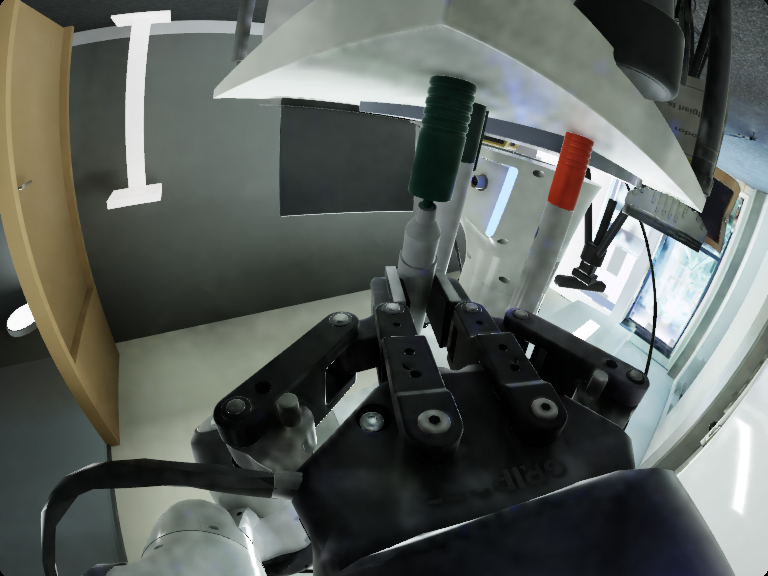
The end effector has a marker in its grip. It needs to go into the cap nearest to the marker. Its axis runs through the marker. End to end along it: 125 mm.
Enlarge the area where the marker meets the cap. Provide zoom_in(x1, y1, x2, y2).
zoom_in(380, 160, 480, 260)
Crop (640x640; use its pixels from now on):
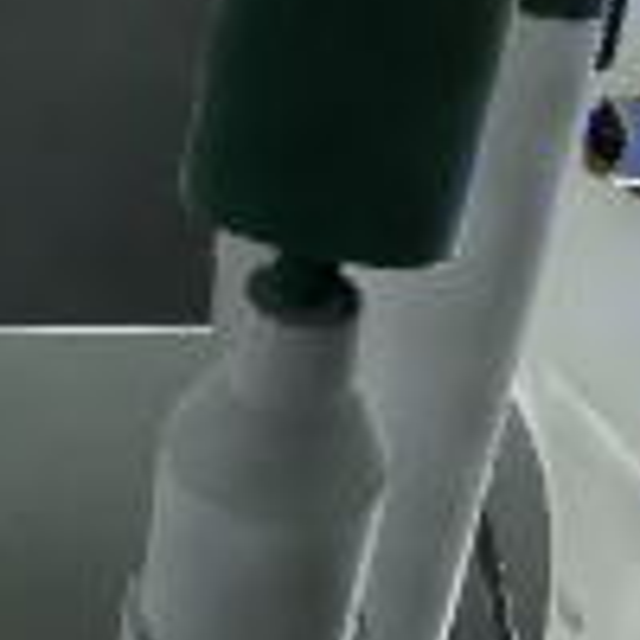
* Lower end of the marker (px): [313, 234]
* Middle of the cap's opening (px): [316, 225]
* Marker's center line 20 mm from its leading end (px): [270, 498]
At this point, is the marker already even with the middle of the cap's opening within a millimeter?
Yes
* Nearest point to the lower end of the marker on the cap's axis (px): [314, 235]
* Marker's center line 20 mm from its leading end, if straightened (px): [245, 554]
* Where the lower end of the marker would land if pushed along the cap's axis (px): [315, 224]
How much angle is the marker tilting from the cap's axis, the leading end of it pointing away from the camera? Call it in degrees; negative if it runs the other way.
-20
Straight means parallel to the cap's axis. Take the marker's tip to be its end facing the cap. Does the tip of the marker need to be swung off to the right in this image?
Yes.
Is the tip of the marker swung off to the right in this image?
No.
